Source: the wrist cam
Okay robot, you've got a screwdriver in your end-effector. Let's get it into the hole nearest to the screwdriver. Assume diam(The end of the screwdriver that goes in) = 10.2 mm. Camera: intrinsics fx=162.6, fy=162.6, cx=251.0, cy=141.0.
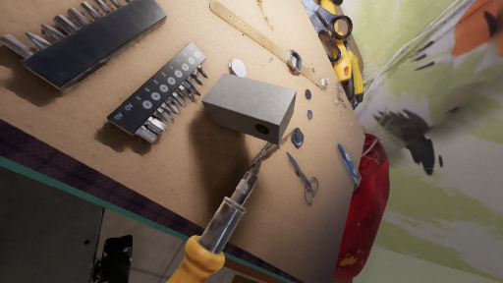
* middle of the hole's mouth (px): [262, 129]
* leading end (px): [262, 159]
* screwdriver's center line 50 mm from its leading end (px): [226, 217]
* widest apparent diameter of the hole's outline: 16 px
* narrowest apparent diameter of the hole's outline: 8 px
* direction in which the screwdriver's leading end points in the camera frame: [0.52, -0.80, 0.30]
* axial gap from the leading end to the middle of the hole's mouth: 14.8 mm
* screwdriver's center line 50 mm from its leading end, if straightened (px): [231, 221]
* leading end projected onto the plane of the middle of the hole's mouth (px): [269, 144]
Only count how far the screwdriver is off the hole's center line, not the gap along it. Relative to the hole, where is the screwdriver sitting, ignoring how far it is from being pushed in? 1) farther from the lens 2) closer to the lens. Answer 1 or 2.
1
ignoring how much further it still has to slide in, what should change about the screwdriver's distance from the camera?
make it closer
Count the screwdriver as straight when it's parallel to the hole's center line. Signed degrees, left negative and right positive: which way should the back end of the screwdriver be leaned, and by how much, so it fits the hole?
+4°
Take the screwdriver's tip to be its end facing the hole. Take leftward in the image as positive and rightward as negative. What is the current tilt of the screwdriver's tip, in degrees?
-4°
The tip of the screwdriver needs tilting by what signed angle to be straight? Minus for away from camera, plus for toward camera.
-7°
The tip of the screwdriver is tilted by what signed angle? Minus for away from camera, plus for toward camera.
+7°
